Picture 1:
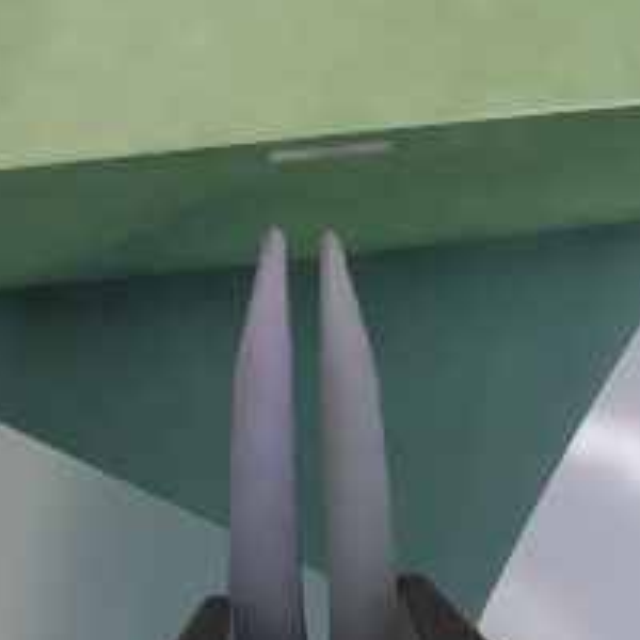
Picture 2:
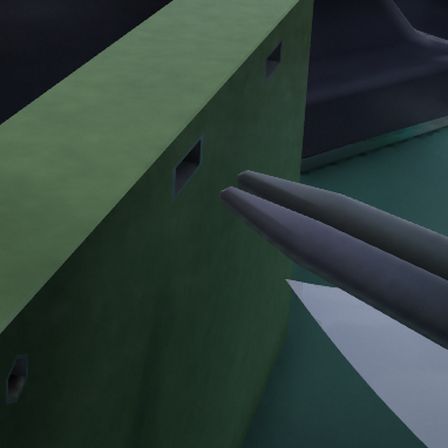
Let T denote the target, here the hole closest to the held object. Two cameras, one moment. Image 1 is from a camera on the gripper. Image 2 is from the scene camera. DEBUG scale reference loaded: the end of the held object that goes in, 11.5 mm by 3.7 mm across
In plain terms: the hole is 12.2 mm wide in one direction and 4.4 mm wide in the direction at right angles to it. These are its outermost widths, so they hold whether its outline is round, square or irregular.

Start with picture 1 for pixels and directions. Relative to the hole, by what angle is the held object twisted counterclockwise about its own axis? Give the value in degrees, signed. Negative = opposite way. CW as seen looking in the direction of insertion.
7.5
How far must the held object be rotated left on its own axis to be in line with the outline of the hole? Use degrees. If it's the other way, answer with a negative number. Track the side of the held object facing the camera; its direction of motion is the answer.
-7.5
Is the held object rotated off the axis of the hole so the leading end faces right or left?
Right
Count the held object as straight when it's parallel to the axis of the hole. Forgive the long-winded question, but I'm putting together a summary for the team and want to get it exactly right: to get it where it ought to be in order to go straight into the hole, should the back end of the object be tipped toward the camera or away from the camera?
Toward
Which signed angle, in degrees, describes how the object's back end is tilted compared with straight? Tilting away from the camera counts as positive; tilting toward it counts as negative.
+16.0°
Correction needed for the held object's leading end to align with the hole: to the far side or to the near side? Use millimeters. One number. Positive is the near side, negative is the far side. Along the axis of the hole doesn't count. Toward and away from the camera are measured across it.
0
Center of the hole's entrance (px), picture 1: [332, 151]
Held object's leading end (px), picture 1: [300, 225]
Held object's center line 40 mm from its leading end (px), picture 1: [313, 595]
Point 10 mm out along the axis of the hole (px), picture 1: [343, 250]
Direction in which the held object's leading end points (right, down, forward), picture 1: [-0.03, -1.00, -0.08]
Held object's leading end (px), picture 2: [226, 183]
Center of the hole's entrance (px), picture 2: [188, 166]
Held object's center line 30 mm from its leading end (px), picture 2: [416, 274]
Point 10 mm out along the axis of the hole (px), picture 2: [253, 176]
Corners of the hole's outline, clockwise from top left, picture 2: [200, 138], [199, 164], [174, 196], [175, 168]
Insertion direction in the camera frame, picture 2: [-0.97, -0.13, 0.18]
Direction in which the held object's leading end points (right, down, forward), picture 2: [-0.90, -0.41, 0.15]
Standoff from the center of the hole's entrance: 7 mm
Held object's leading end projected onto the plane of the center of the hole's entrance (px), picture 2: [180, 176]
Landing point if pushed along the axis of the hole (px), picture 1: [293, 155]
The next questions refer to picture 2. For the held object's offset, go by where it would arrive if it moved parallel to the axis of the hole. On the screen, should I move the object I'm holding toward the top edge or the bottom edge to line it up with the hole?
top
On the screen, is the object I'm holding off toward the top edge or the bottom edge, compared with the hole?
bottom
